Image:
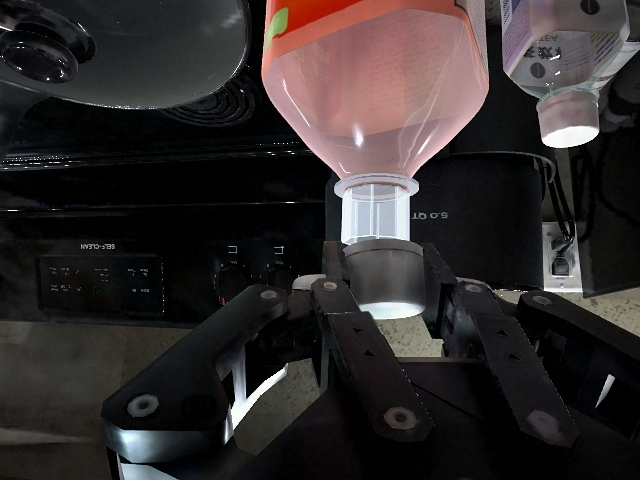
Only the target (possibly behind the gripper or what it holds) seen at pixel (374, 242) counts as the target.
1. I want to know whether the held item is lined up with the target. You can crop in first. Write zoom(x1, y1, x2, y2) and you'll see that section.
zoom(300, 190, 450, 340)
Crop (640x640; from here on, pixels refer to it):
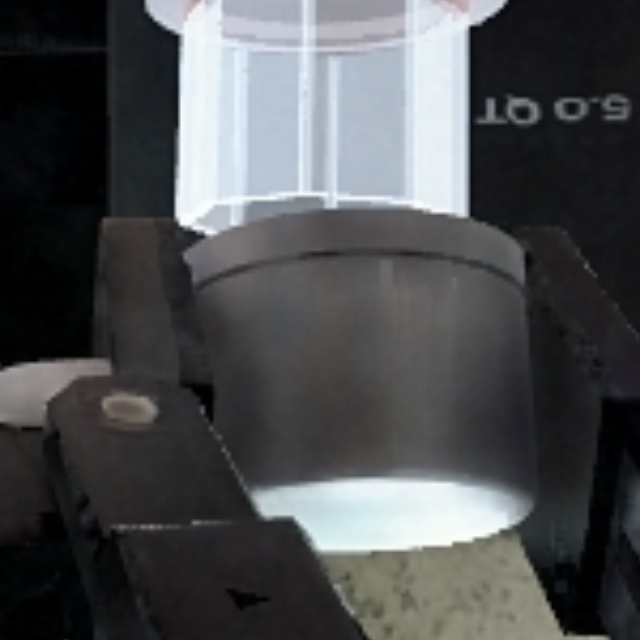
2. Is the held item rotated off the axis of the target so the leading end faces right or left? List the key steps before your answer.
Leading end at (344, 267)
20 mm back along its center line: (357, 480)
If it were straight, that would be at (342, 487)
The difference has a component of 14.5 px right
At about 11.46 px/mm, that's 14.5 / 11.46 = 1.3 mm
Its rear end leans asin(1.3 / 20) = 4° that way, so its leading end points left
Answer: Left
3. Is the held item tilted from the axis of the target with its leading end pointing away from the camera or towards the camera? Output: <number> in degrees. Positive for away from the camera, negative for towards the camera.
11
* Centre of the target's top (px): (317, 224)
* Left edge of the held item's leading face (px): (169, 275)
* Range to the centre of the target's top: 16.4 cm
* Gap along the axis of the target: 3.9 mm
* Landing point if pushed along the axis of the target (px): (344, 225)
